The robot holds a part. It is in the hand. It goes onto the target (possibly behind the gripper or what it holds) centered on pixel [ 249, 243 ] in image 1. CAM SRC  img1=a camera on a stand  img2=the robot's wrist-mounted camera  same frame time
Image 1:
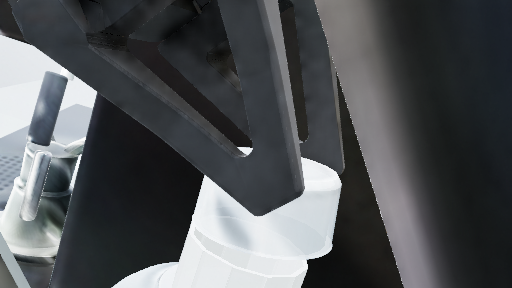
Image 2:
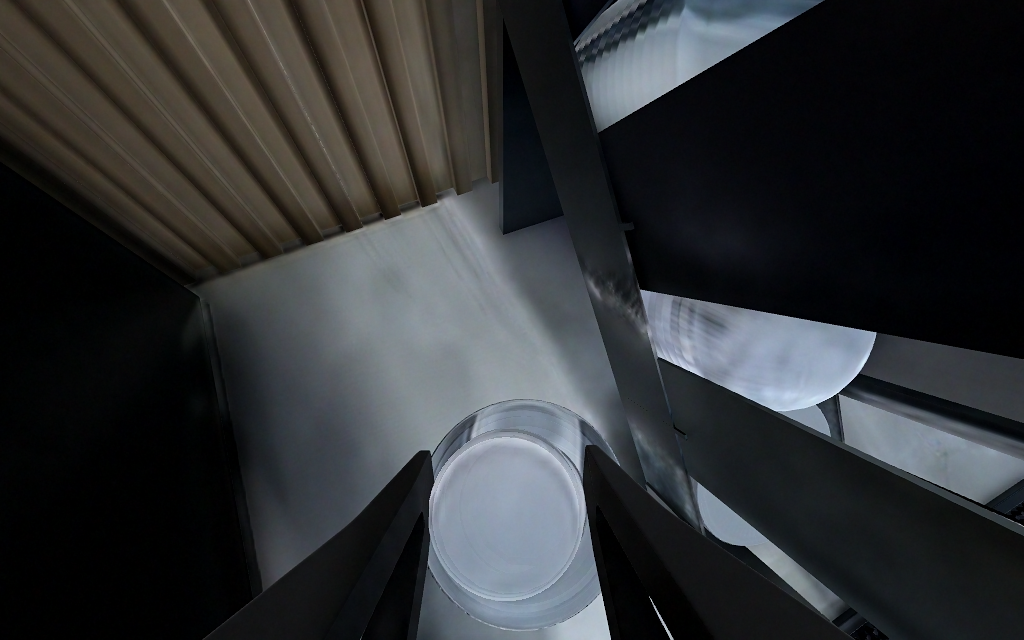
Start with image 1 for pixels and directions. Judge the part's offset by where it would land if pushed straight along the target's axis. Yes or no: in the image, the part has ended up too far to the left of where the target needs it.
No
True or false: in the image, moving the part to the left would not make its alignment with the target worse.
True
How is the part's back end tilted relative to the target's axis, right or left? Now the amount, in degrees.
left, 7.5°
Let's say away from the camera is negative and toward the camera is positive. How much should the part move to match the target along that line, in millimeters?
+5.0 mm
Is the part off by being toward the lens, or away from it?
Away from the lens, 5.0 mm.
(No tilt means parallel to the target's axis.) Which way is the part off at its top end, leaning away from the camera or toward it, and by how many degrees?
Away from the camera, 1.6°
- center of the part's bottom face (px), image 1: (262, 229)
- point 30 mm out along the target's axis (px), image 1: (282, 148)
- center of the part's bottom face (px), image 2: (508, 501)
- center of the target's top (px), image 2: (526, 503)
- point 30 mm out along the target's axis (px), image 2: (532, 503)
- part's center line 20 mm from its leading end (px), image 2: (510, 512)
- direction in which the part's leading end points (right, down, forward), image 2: [-0.03, 0.29, 0.96]
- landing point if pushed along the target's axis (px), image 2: (508, 501)
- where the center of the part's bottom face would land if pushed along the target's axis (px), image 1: (258, 240)
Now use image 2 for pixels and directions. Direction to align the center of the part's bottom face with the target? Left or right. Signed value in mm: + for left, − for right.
-5.5
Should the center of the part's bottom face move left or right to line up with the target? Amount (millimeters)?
right, 5.5 mm
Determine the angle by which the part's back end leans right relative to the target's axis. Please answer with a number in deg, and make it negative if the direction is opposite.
0.8
